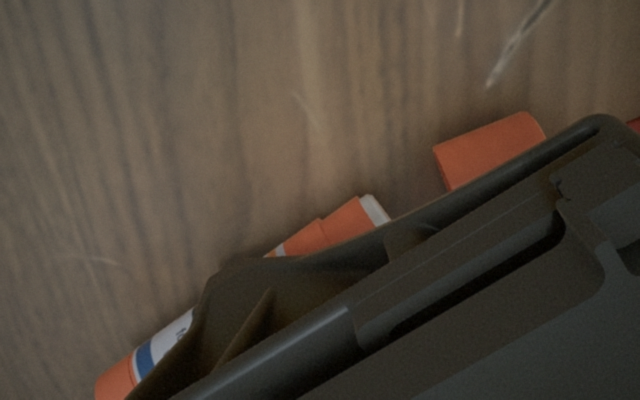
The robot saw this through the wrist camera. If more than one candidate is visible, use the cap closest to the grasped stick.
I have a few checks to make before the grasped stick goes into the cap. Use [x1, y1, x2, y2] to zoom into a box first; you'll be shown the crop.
[330, 70, 540, 280]
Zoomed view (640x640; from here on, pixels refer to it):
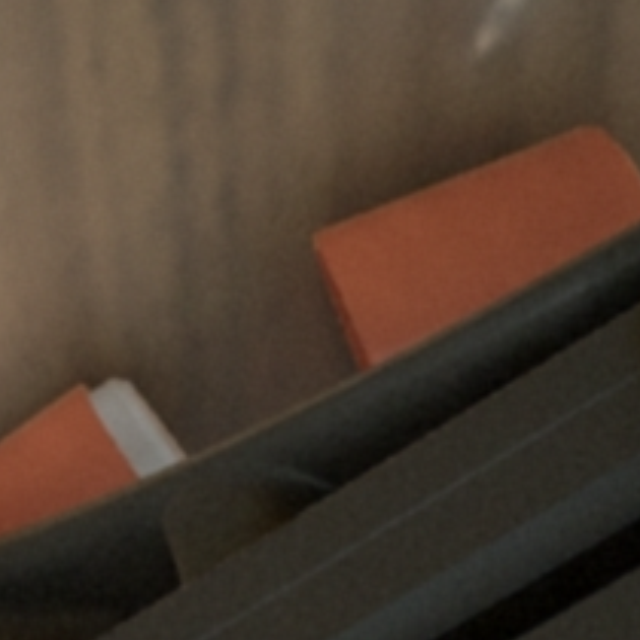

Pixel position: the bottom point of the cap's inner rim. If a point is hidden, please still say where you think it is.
[417, 497]

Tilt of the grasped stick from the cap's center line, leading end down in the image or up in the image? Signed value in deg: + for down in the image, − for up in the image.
-14

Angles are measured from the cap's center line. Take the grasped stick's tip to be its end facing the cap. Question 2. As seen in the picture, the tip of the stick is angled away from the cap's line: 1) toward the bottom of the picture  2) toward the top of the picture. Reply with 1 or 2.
2

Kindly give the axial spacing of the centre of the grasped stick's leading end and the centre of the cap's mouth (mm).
18

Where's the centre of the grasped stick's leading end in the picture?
[187, 465]

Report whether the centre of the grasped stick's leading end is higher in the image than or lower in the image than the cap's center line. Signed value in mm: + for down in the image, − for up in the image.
+2

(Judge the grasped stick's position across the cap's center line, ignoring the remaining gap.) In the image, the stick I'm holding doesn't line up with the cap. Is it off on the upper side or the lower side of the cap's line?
lower

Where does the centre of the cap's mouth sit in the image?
[366, 371]

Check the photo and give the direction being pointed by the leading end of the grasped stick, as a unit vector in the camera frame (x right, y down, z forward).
[0.81, -0.58, -0.11]

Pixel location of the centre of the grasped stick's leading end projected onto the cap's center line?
[178, 444]

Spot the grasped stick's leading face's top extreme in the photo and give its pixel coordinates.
[120, 371]

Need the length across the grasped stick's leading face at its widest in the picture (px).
232

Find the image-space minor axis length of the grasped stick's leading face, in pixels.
10

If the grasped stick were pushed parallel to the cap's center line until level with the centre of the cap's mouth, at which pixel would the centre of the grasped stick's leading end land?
[374, 392]

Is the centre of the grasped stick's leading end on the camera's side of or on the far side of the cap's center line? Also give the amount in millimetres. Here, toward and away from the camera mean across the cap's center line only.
Can't tell exactly from this view: somewhere between 19 mm to the camera's side and 6 mm to the far side. I'd look again from closer, or from another side.
